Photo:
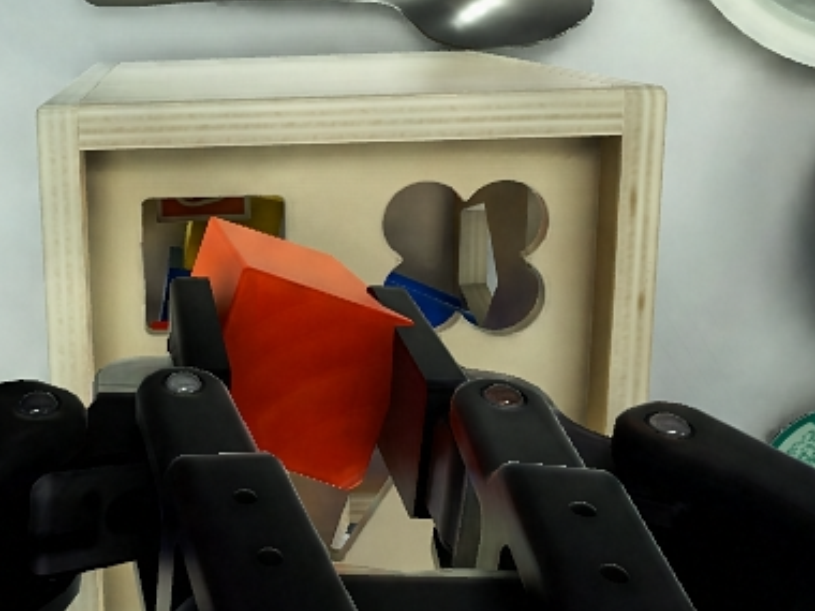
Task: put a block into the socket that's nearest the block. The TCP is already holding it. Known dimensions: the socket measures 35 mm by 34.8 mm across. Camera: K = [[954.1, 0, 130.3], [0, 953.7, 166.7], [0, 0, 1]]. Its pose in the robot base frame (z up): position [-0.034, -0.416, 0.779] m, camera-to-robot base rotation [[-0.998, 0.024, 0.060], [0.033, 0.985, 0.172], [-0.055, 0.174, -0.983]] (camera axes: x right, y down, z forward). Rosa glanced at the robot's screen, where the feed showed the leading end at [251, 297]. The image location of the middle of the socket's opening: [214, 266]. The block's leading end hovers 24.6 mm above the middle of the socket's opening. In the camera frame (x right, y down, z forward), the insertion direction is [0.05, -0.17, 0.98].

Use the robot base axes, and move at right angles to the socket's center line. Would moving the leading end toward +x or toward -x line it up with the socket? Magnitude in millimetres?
+x, 7 mm
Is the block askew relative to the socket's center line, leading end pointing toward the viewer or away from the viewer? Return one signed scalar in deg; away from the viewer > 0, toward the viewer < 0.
5
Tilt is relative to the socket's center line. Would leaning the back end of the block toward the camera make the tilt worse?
Yes
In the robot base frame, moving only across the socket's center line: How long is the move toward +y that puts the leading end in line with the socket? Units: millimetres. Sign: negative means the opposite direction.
0
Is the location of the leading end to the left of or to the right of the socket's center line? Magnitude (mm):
Right, 7 mm
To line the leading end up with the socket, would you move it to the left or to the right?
Left
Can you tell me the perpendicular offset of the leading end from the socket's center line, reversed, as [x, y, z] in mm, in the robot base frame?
[7.4, -0.1, 0.0]
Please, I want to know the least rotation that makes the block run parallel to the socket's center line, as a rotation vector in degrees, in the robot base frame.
[-5, 3, 0]
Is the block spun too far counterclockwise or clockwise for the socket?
Clockwise
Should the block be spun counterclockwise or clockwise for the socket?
Counterclockwise
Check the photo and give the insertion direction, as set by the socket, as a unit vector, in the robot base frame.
[0.00, 0.00, -1.00]
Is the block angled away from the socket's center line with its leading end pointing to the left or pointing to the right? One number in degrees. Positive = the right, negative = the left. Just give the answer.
-4
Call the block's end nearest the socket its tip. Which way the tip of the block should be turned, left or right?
It should be turned to the right.
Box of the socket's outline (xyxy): [140, 195, 286, 335]
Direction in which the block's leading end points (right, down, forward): [0.00, -0.08, 1.00]
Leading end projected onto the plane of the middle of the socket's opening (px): [244, 266]
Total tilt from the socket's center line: 6°
